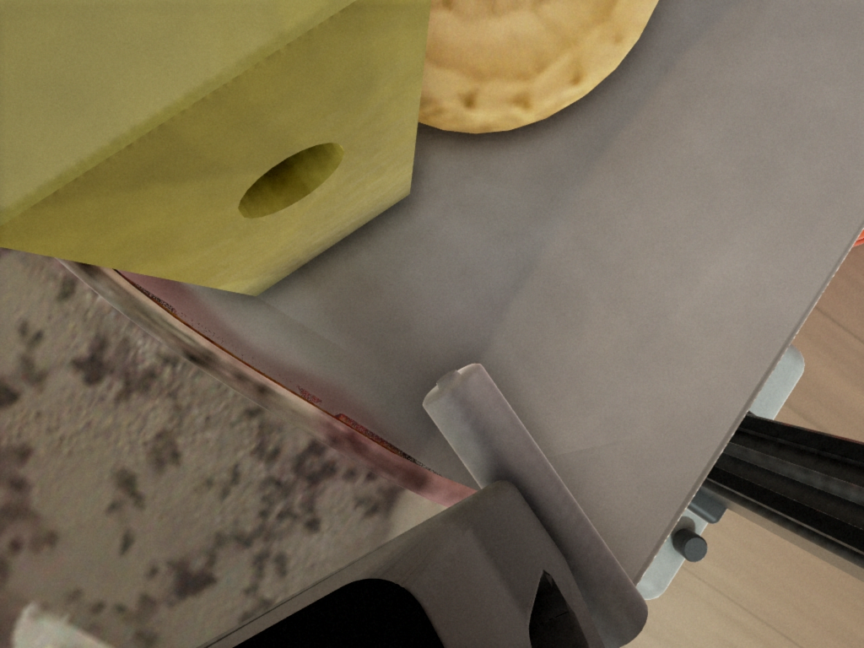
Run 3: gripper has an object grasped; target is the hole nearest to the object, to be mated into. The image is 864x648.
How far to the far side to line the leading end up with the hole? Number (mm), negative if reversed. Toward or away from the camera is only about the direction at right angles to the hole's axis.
-7
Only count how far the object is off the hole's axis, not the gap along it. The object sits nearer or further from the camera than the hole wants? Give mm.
Further, 7 mm.
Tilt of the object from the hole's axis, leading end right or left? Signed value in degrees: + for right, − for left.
-1
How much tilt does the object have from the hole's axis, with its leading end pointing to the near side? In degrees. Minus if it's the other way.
1
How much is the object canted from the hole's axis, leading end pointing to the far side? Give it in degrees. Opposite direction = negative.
-1
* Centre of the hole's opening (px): (293, 182)
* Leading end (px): (445, 376)
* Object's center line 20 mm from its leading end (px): (524, 488)
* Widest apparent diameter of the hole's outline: 123 px
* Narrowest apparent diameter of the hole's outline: 42 px
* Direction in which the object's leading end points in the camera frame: [-0.57, -0.82, -0.07]
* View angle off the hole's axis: 71 degrees
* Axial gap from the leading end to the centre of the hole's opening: 32 mm
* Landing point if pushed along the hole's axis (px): (316, 187)
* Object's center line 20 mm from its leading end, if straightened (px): (524, 490)
